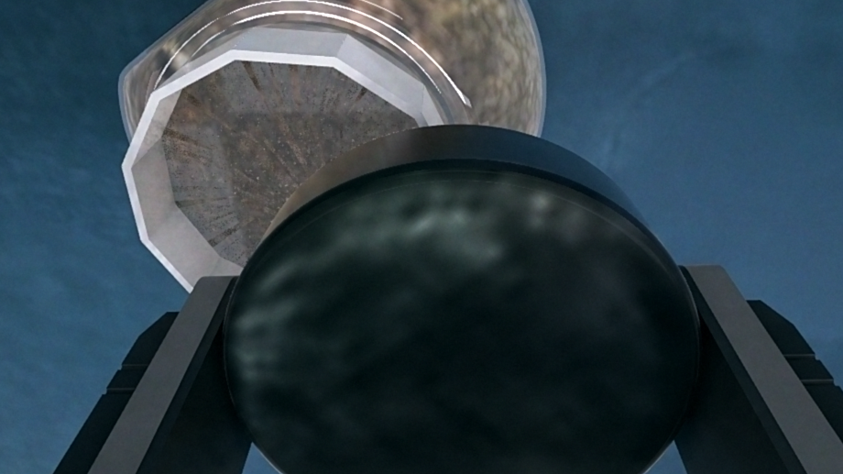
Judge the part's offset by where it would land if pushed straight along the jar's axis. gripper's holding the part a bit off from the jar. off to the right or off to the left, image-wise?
to the right
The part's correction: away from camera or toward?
Toward the camera.
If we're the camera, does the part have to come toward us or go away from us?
toward us
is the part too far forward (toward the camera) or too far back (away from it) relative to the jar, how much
too far back, 4.6 mm
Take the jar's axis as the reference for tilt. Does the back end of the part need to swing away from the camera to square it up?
Yes
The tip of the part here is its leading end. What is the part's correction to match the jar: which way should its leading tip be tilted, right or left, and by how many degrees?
Left, 1.8 degrees
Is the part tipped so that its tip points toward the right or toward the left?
Its tip points toward the right.
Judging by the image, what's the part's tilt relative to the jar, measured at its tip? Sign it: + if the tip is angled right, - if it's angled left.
1.8°
